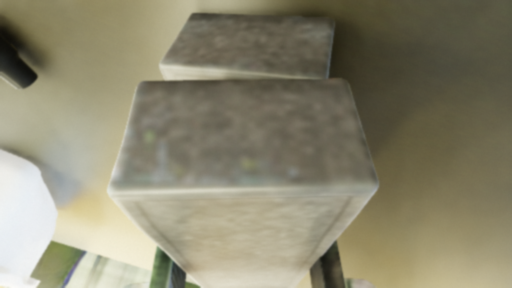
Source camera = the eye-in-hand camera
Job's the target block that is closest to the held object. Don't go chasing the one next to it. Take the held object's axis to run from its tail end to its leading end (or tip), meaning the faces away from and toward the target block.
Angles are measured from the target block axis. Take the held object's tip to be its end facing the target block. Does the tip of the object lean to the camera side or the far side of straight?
It leans to the far side, by 2°.

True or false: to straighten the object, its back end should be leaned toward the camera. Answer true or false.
false

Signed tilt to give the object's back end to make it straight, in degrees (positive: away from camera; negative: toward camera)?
+2°

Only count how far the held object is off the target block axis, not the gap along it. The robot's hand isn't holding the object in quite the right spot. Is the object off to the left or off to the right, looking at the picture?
It's off to the left.

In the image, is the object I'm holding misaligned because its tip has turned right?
No

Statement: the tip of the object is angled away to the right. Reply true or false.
false

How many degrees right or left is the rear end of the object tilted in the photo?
15° right.

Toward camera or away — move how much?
6.7 mm away from the camera.

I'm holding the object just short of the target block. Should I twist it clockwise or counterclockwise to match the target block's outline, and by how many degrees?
Counterclockwise, 7 degrees.

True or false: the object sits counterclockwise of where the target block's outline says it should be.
False.

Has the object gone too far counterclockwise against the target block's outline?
No
